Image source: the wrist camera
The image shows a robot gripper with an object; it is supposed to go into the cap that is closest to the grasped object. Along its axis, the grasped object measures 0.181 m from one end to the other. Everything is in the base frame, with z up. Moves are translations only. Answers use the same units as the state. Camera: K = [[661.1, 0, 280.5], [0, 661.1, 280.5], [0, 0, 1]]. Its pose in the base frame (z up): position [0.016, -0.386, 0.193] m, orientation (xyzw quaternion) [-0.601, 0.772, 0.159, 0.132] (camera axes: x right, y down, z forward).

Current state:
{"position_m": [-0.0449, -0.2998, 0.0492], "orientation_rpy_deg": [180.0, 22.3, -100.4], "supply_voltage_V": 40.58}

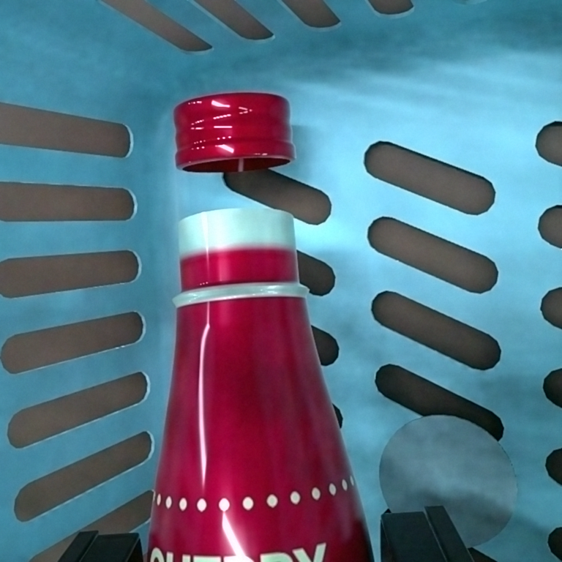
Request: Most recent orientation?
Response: [180.0, 22.3, -100.4]
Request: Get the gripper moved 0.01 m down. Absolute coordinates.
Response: [-0.0449, -0.2998, 0.0392]
